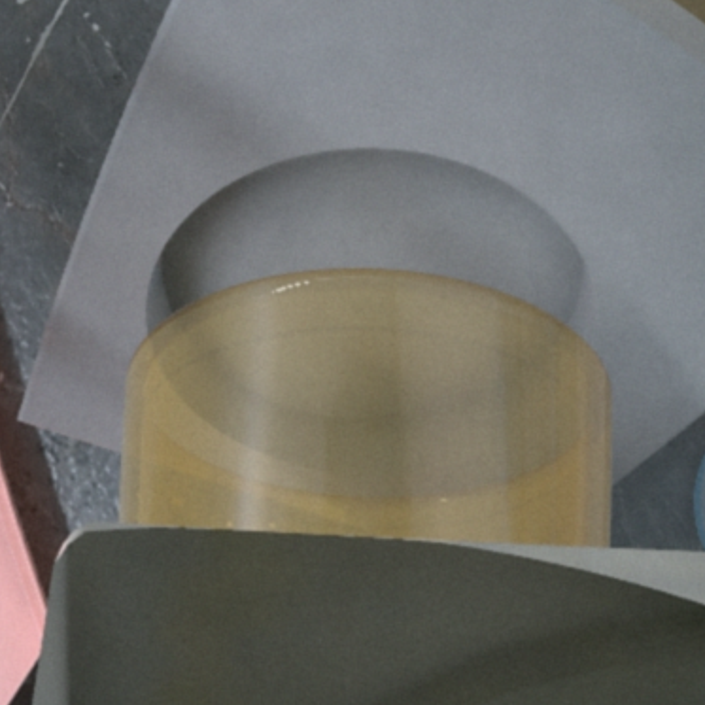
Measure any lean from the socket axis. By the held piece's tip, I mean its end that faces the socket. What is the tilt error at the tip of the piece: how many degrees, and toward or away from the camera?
13° toward the camera
